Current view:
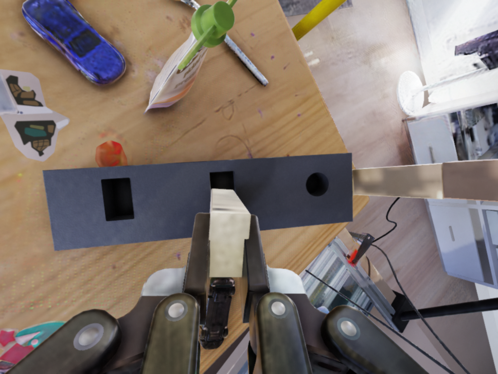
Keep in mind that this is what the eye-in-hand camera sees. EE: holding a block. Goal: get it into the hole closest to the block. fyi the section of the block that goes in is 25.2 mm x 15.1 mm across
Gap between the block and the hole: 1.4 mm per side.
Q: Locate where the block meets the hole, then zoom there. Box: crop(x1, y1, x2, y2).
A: crop(150, 130, 290, 270)
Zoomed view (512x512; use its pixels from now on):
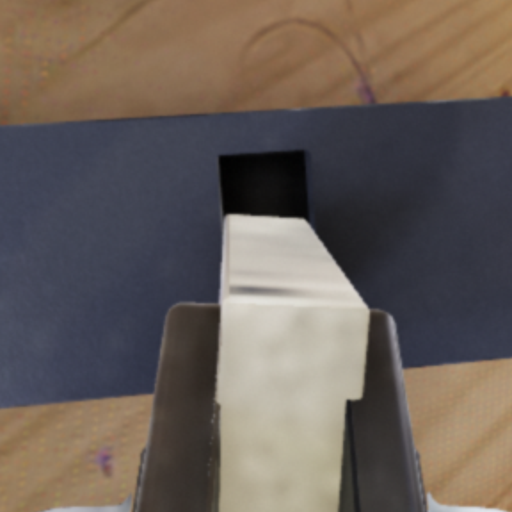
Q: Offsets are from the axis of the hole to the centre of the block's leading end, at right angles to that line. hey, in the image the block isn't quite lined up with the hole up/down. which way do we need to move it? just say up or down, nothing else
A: up
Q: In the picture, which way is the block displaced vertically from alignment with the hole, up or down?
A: Down
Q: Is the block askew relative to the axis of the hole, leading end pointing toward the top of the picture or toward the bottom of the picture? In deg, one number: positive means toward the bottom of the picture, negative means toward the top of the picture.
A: -1.4
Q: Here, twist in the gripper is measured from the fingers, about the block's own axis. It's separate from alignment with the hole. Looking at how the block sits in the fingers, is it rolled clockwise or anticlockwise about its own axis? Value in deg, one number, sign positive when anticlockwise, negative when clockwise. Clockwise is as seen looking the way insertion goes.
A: -1.1
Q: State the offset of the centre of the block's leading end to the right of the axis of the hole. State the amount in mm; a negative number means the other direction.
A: -1.7
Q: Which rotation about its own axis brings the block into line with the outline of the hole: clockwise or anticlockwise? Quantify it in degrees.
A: anticlockwise, 8.1°
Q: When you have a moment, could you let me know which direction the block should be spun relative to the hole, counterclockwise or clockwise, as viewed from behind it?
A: Counterclockwise
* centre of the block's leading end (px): (261, 282)
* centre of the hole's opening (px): (268, 225)
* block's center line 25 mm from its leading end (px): (267, 314)
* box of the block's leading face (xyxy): [216, 213, 306, 349]
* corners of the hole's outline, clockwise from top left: (216, 155), (310, 149), (319, 293), (227, 301)
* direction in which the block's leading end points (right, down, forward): [-0.16, -0.12, 0.98]
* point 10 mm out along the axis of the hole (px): (270, 231)
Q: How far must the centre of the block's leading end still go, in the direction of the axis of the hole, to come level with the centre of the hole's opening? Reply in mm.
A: Can't tell exactly from nearly end-on: about 1 to 18 mm. A look from the side would help.
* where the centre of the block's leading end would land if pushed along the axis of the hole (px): (260, 278)
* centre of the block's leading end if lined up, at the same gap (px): (269, 228)
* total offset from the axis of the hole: 10.3 mm
